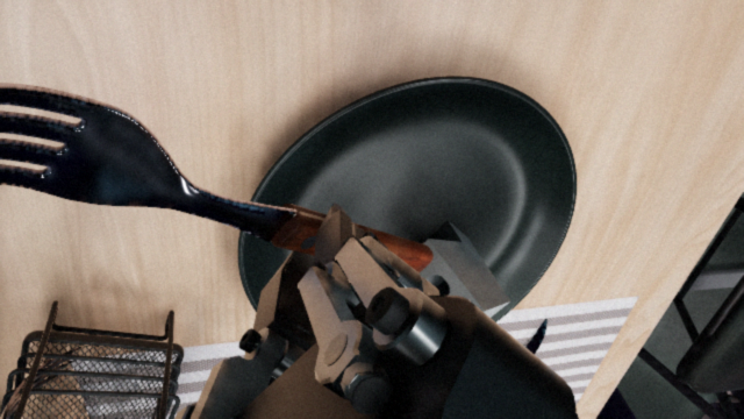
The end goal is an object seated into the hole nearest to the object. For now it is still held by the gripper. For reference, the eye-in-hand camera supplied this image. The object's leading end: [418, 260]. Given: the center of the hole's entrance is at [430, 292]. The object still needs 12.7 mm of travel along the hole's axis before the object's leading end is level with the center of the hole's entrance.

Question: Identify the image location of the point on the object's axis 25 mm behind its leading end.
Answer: [393, 254]
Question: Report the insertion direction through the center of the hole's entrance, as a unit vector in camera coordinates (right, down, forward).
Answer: [0.45, 0.09, 0.89]
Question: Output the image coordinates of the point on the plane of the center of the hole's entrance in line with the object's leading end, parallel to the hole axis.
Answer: [428, 260]
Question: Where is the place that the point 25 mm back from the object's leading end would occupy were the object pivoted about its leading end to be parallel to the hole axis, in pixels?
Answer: [397, 260]
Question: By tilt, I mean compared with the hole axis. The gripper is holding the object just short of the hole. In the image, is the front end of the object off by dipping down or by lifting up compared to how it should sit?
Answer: down
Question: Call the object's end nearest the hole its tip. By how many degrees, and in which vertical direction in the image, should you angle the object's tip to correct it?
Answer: 7.4° up
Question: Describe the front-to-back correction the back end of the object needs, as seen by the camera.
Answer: Leaning toward the camera
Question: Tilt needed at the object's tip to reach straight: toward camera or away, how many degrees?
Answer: Away, 4.5°
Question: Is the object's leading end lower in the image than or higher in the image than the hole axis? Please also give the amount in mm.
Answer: 16.0 mm higher
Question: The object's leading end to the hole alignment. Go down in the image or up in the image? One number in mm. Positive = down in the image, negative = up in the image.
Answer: 16.0
